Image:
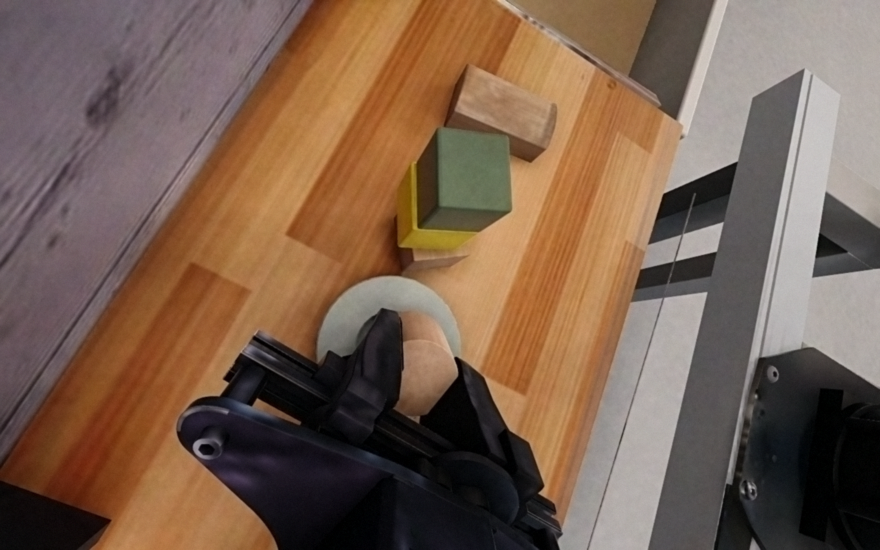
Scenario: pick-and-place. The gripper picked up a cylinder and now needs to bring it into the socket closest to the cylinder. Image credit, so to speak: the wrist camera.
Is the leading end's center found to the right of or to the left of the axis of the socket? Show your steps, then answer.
Leading end at (410, 344), socket at (392, 347)
Gap along the axis ≈ 9.7 mm
Pushed straight in, it lands at (404, 344)
Its miss has a component of 12.4 px right
Scale that way ≈ 2.34 px/mm
Offset = 12.4 / 2.34 = 5.3 mm
So: right
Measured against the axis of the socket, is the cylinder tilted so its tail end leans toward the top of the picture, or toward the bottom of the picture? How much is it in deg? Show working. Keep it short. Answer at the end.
Leading end at (410, 344)
20 mm back along its center line: (413, 367)
If it were straight, that would be at (422, 343)
The difference has a component of 24.2 px toward the bottom of the picture
At about 2.89 px/mm, that's 24.2 / 2.89 = 8.4 mm
Its tail end leans asin(8.4 / 20) = 25° that way, so its leading end points toward the top of the picture
So: down, 25°
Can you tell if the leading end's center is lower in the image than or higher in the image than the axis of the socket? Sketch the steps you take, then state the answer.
Leading end at (410, 344), socket at (392, 347)
Gap along the axis ≈ 9.7 mm
Pushed straight in, it lands at (404, 344)
Its miss has a component of 3.3 px toward the top of the picture
Scale that way ≈ 2.42 px/mm
Offset = 3.3 / 2.42 = 1.4 mm
So: higher
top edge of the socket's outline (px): (393, 310)
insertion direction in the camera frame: [-0.30, 0.17, 0.94]
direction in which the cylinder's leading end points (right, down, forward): [-0.14, -0.25, 0.96]
